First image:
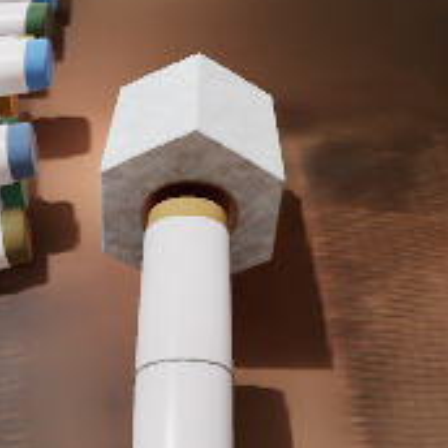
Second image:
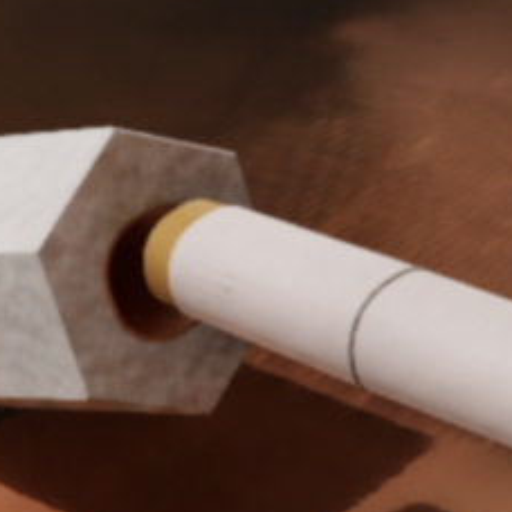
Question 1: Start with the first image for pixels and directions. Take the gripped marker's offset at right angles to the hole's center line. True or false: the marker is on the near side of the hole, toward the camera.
True

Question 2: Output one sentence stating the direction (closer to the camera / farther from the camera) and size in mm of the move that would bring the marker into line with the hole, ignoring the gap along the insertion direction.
Move it 4 mm farther from the camera.

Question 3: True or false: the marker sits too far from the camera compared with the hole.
False

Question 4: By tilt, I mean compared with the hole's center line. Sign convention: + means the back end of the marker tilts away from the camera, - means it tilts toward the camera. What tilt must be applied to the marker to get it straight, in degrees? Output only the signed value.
-18

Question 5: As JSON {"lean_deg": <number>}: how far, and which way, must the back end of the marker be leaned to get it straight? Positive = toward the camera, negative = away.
{"lean_deg": 18}
